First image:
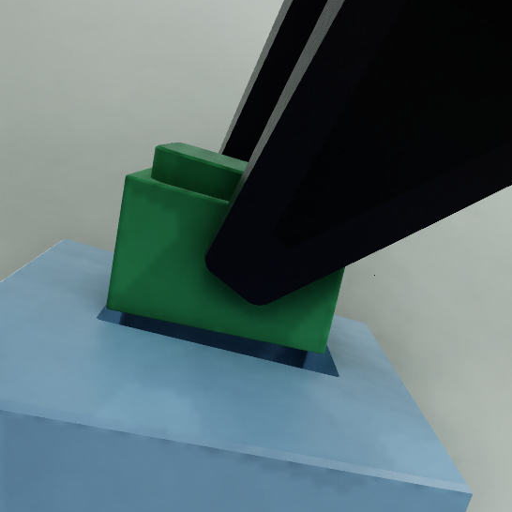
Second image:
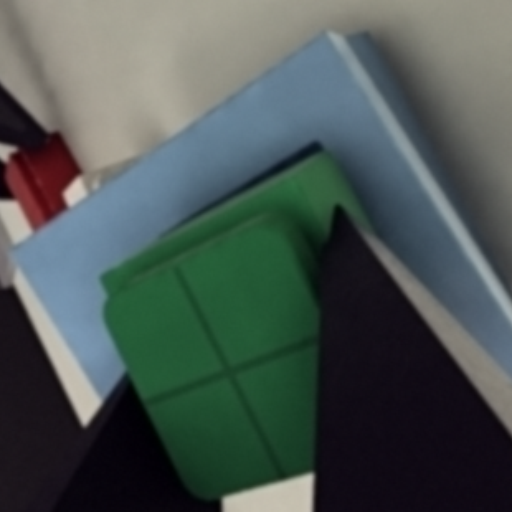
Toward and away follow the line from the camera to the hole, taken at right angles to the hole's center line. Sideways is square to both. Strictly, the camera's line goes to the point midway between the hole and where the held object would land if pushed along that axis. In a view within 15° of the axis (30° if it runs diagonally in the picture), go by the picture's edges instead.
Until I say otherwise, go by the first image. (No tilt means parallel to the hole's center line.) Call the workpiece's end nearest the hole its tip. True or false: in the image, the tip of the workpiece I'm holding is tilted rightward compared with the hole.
True

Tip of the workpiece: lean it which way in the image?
Left

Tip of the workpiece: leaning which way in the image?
Right

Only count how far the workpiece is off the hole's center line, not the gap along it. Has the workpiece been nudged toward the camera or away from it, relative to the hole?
Away from it

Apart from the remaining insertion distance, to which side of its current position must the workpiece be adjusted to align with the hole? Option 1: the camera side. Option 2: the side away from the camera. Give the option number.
1

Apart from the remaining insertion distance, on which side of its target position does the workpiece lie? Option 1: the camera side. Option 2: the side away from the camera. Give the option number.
2
